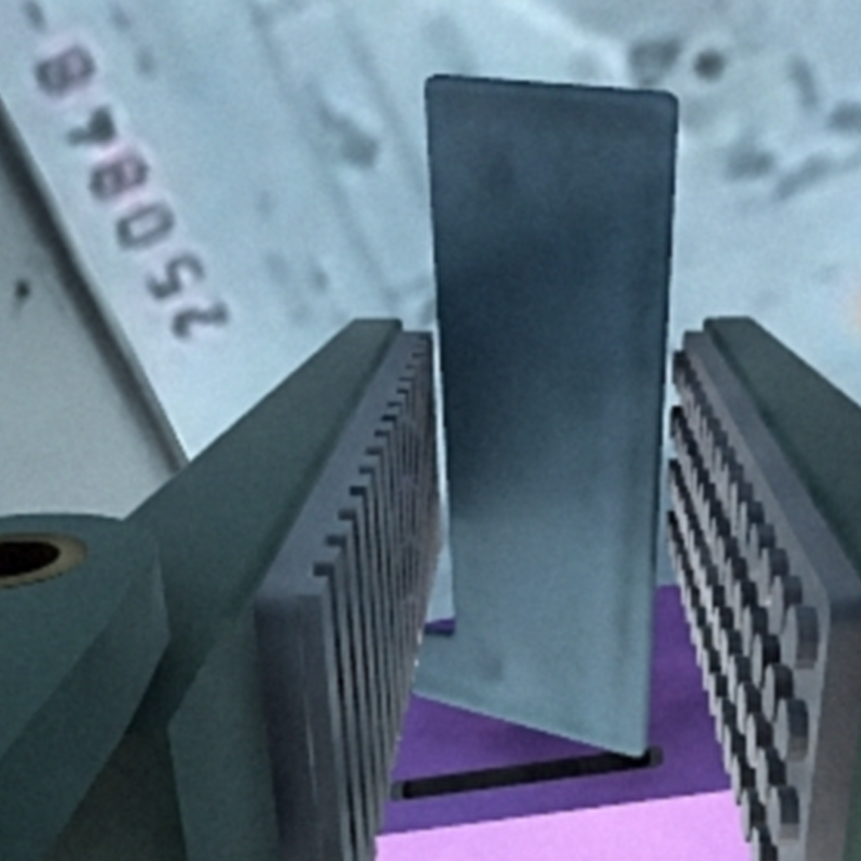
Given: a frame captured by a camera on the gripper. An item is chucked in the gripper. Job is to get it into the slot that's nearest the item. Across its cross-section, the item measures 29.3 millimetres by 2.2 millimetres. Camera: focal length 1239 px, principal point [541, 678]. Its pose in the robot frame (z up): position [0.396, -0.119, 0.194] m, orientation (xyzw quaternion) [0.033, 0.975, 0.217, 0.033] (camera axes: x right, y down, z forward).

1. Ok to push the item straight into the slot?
Not yet. Swing the item's rear end 16° left and 10° closer to the camera, pivoting on its leading end. Roll it 25° counterclockwise, as seen from its rear end. Shift the item 0.17 cm left and 0.23 cm farther from the camera. Then guide it straight in.
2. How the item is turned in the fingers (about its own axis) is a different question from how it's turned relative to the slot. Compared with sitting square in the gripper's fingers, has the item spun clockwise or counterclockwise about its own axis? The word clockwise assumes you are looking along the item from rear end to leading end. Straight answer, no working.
clockwise
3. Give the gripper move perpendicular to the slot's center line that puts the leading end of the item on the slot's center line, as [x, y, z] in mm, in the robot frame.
[2.3, -0.4, -1.7]
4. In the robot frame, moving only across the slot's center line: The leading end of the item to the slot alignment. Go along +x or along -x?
+x
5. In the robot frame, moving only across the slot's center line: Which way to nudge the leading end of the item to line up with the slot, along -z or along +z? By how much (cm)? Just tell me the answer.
0.17 cm -z
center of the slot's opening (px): [524, 774]
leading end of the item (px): [524, 724]
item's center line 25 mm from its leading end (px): [530, 520]
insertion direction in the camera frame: [0.19, 0.68, 0.71]
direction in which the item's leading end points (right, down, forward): [-0.03, 0.84, 0.55]
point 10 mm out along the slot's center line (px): [506, 718]
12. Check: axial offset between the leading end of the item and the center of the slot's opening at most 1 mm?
no
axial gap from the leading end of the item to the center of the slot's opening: 1.07 cm
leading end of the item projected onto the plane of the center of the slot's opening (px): [542, 783]
